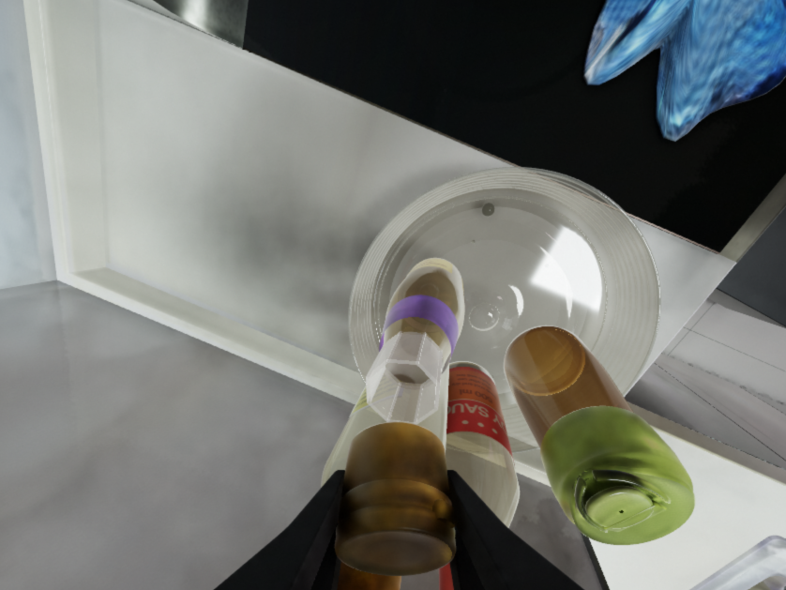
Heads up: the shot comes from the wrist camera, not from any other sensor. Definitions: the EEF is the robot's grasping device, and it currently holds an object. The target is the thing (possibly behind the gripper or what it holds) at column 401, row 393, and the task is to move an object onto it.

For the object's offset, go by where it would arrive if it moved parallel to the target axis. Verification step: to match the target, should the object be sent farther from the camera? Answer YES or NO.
NO
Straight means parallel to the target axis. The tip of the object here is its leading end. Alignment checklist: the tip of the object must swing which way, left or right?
right
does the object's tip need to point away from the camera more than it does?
yes
